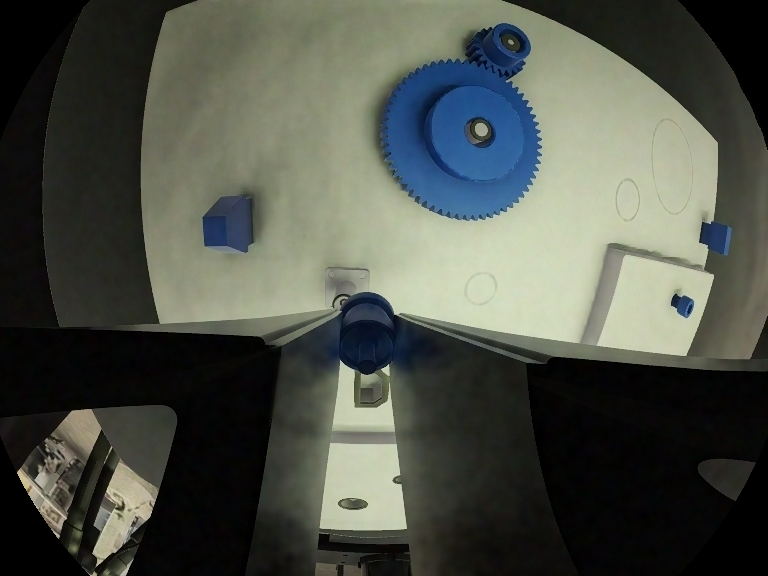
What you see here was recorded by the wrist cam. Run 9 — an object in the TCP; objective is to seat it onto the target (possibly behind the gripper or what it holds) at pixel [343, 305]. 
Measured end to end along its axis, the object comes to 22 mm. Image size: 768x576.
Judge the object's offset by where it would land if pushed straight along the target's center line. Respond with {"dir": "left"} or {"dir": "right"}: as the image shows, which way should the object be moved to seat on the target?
{"dir": "left"}
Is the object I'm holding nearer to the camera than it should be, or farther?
It's nearer than it should be.
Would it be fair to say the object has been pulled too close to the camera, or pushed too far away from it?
pulled
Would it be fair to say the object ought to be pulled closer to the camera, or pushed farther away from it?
pushed
